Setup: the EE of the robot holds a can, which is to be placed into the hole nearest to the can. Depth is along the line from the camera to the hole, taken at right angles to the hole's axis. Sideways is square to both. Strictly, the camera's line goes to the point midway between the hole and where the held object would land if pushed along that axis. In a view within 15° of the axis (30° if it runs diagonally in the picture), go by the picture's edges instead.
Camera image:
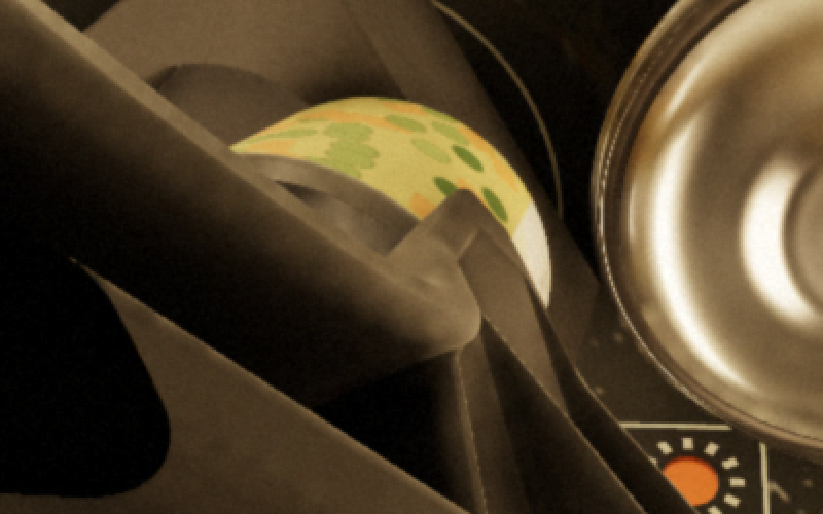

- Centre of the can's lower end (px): (373, 270)
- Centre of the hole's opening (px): (219, 233)
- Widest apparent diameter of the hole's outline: 342 px
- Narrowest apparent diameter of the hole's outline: 280 px
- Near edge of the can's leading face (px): (501, 155)
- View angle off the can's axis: 24.1°
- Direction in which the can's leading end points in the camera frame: [0.34, -0.33, 0.88]
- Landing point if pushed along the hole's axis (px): (379, 263)
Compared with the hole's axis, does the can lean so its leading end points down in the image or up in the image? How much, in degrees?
Down, 1.5°
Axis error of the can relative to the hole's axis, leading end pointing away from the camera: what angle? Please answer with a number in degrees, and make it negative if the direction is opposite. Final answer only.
5.4
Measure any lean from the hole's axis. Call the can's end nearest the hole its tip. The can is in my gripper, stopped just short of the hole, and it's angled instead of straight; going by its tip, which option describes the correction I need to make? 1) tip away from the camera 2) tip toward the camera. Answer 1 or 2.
2
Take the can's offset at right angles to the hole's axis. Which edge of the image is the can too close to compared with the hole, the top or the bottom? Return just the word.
bottom
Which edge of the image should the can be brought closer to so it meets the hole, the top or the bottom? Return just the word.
top
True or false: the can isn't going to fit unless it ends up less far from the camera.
False
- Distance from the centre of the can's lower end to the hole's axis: 0.0331 m
